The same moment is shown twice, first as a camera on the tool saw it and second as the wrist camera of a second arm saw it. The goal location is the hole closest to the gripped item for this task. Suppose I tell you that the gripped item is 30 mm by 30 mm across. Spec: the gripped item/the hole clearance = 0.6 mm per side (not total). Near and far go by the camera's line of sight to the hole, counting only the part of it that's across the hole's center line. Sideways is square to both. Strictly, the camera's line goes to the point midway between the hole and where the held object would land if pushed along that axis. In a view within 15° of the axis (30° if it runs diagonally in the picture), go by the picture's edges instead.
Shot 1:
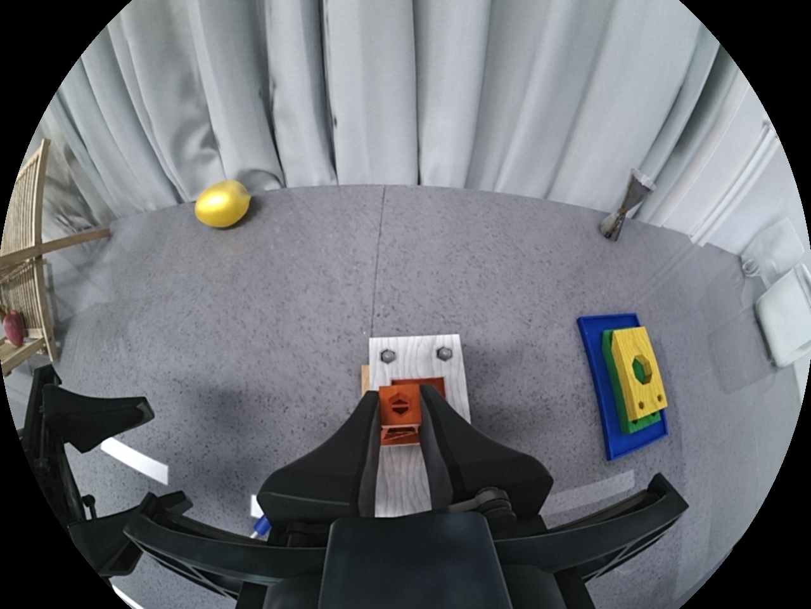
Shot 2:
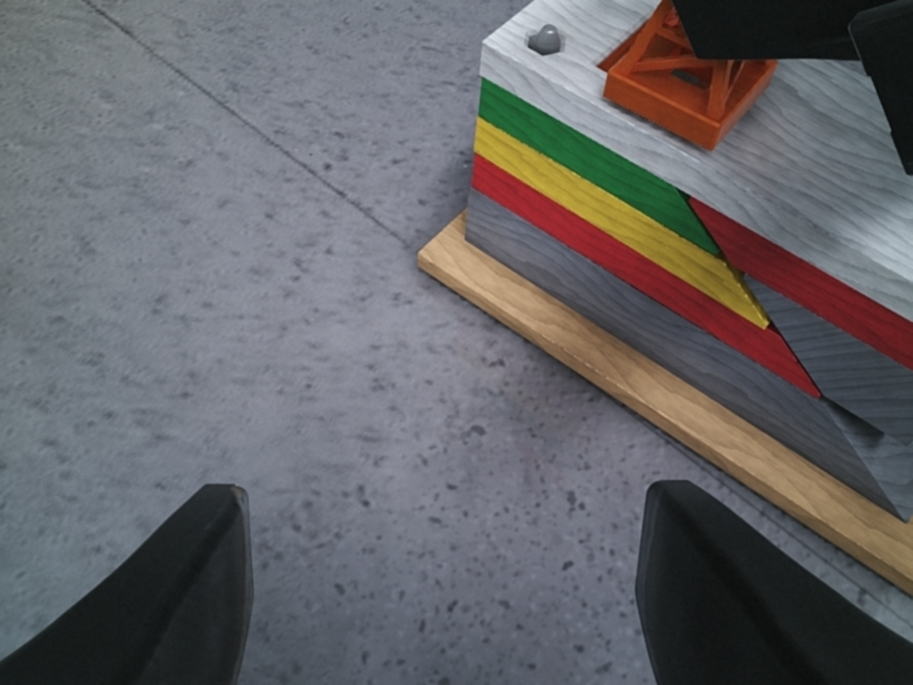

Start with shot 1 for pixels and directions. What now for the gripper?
Shift the gripped item 11.3 mm to the right and 8.7 mm toward the top of the picture. Then guide it straight in.
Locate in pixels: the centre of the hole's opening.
[419, 403]
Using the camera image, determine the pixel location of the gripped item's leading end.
[399, 418]
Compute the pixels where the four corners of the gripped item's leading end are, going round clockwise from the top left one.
[371, 393], [424, 391], [429, 443], [373, 446]
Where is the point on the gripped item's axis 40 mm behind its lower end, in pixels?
[400, 405]
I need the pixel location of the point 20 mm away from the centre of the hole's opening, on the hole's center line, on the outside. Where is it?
[423, 397]
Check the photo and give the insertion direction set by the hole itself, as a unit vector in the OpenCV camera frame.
[-0.03, 0.50, 0.87]
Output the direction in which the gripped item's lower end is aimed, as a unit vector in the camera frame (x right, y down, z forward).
[-0.02, 0.52, 0.85]
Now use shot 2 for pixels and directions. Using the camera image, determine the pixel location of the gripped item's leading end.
[685, 92]
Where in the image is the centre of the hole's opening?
[679, 61]
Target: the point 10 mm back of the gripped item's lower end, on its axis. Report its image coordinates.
[696, 58]
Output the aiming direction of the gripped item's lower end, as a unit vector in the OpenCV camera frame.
[-0.03, 0.57, 0.82]
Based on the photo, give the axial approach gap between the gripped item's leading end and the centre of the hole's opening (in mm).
2.0 mm
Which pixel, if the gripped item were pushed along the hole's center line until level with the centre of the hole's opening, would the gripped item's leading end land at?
[683, 99]
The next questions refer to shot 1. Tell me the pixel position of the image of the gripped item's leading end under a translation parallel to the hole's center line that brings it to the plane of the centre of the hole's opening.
[399, 419]
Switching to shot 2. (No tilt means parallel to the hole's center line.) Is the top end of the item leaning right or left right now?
Left
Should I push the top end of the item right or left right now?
Right
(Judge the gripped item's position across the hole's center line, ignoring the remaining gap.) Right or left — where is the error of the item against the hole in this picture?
Right
